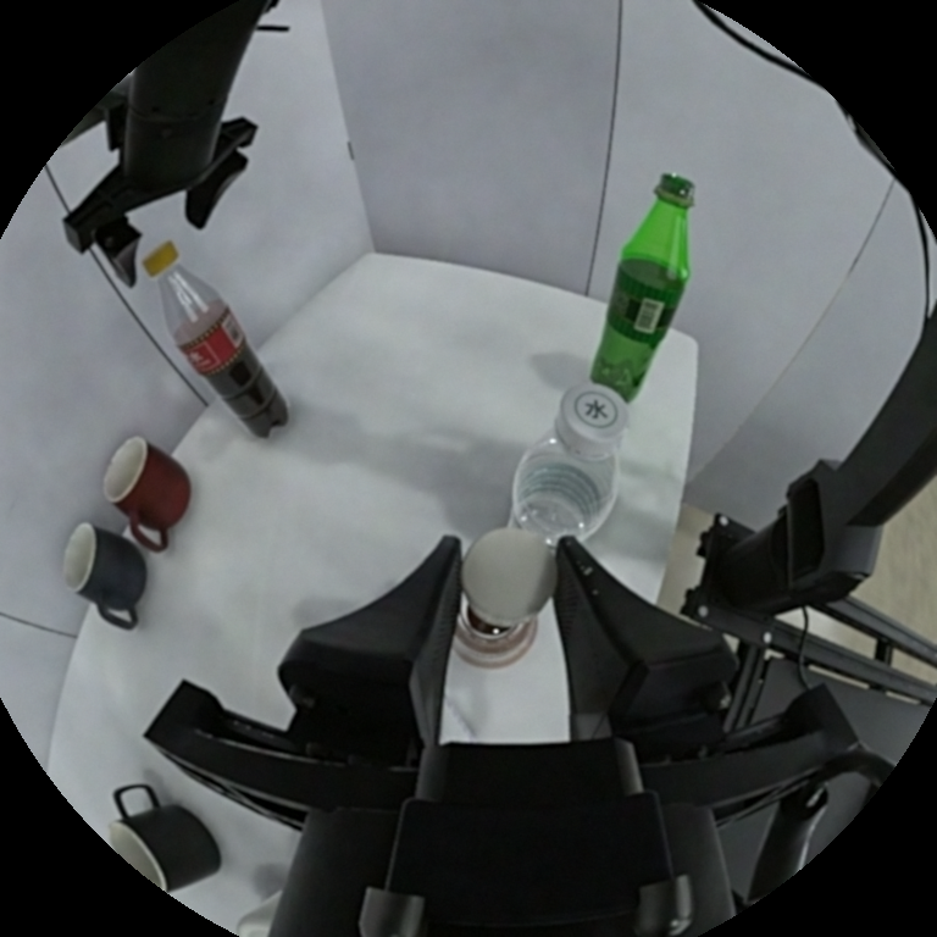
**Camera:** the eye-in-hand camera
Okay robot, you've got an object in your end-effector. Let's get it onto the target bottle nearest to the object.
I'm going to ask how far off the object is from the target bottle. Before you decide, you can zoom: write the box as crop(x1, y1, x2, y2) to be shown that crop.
crop(410, 490, 590, 670)
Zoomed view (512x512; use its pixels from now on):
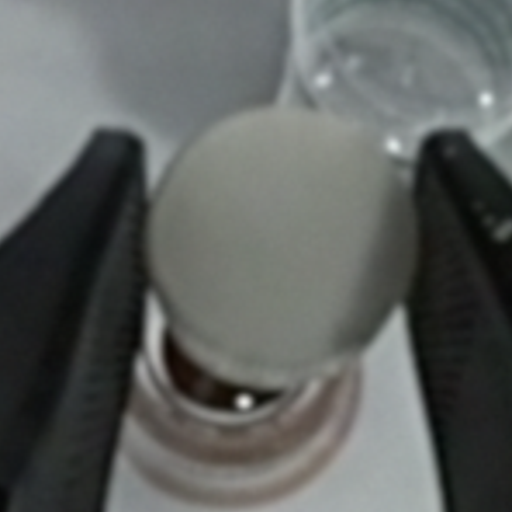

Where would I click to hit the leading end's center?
(276, 263)

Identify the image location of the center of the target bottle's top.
(232, 333)

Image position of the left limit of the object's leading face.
(150, 266)

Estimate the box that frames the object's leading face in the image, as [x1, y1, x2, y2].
[151, 146, 401, 387]

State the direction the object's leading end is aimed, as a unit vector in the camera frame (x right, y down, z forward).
[0.06, 0.53, 0.84]

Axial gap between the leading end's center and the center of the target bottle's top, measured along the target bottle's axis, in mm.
Can't tell exactly when looking along the axis: about 0 to 5 mm. A look from the side would settle it.

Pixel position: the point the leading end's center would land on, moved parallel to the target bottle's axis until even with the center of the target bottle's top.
(275, 266)

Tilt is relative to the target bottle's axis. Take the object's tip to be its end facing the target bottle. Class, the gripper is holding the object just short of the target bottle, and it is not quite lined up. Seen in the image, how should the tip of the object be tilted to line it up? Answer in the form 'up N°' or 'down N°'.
up 4°

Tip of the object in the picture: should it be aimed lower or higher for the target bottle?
higher

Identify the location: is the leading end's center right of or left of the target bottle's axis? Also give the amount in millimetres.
5.7 mm right

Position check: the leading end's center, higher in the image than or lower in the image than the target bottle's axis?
Higher

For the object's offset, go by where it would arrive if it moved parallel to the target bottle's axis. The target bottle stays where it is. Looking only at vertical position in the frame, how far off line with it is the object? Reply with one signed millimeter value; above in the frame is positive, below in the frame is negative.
+8.4 mm
